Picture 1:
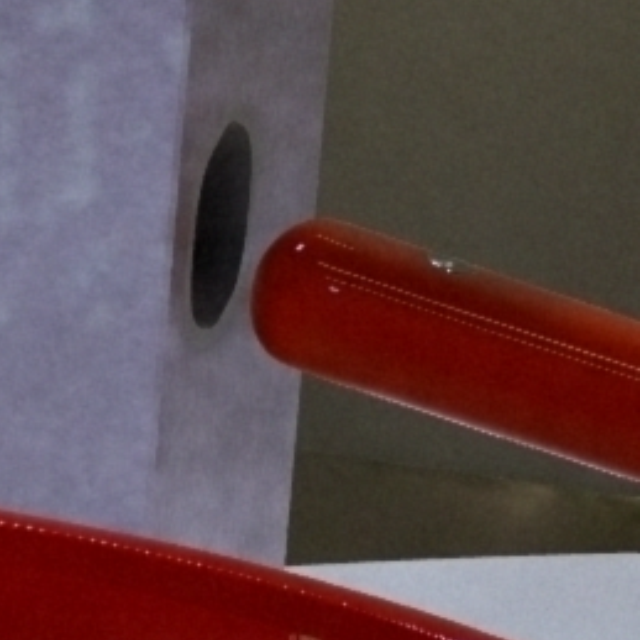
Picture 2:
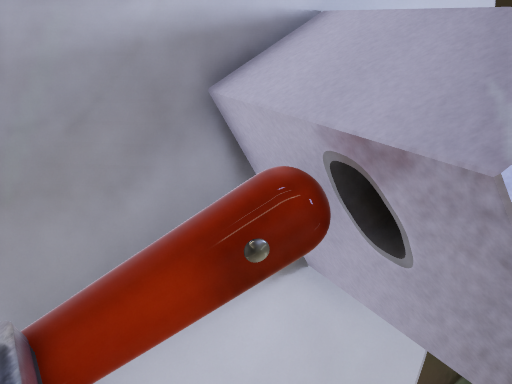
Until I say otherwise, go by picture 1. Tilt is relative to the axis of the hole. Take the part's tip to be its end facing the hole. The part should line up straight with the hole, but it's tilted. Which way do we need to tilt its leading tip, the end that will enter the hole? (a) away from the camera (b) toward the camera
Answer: a
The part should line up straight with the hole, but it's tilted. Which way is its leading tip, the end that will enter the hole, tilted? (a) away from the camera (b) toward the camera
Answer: b
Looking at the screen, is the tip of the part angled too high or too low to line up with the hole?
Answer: Too high
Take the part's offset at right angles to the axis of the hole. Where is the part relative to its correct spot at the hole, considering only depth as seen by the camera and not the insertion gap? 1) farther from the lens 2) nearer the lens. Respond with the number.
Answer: 2
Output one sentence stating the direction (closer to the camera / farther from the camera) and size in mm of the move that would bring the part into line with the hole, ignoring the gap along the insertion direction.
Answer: Move it 8 mm farther from the camera.
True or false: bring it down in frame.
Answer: False
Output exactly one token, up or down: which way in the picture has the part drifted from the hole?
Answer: down
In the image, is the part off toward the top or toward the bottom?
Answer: Bottom
